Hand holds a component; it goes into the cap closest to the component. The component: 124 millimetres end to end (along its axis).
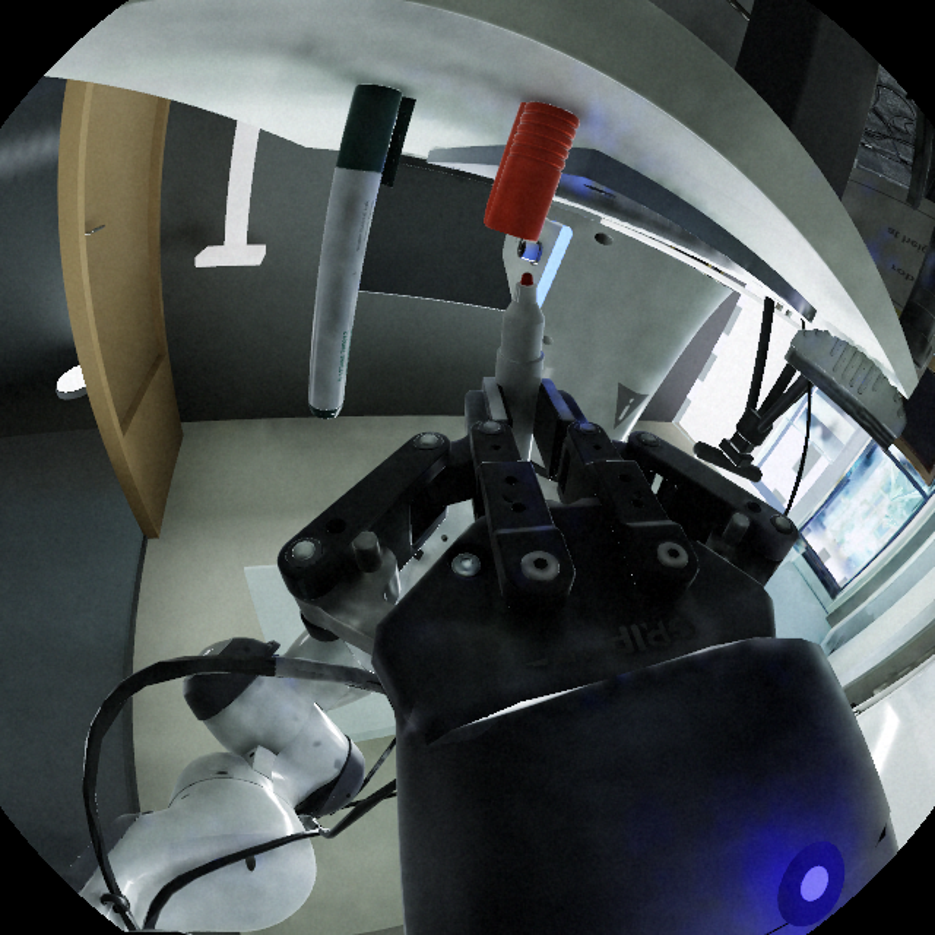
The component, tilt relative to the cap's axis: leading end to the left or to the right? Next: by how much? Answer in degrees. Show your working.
Leading end at (527, 272)
50 mm back along its center line: (516, 398)
If it were straight, that would be at (485, 397)
The difference has a component of 29.6 px to the right
At about 2.61 px/mm, that's 29.6 / 2.61 = 11.3 mm
Its rear end leans asin(11.3 / 50) = 13° that way, so its leading end points to the left
So: Left, 13°
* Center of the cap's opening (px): (511, 232)
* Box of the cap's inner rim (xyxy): [488, 225, 534, 240]
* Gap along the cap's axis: 11.7 mm
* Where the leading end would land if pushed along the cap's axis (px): (538, 240)
